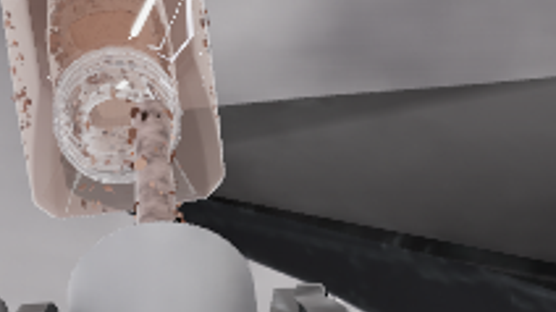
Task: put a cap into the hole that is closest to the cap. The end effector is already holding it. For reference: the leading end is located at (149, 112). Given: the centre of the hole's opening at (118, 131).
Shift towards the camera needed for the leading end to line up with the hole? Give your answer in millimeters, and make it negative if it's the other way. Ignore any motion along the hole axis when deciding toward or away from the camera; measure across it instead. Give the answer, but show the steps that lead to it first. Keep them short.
Leading end at (149, 112), hole at (118, 131)
Gap along the axis ≈ 2.9 mm
Pushed straight in, it lands at (148, 102)
Its miss has a component of 26.8 px towards the camera
Scale that way ≈ 10.39 px/mm
Offset = 26.8 / 10.39 = 2.6 mm
Answer: -2.6
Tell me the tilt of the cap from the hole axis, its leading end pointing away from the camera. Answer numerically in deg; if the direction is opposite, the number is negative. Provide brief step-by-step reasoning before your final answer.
If it were straight, the cap would be seen about 19° from end-on
It's seen about 35° from end-on
Its back end leans 35 - 19 = 16° away from the camera, so its leading end points towards the camera
Answer: -16
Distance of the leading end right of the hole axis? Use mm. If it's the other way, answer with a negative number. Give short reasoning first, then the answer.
Leading end at (149, 112), hole at (118, 131)
Gap along the axis ≈ 2.9 mm
Pushed straight in, it lands at (148, 102)
Its miss has a component of 32.3 px right
Scale that way ≈ 10.94 px/mm
Offset = 32.3 / 10.94 = 3.0 mm
Answer: +3.0
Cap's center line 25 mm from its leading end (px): (160, 297)
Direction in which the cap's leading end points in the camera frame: [-0.03, -0.52, 0.85]
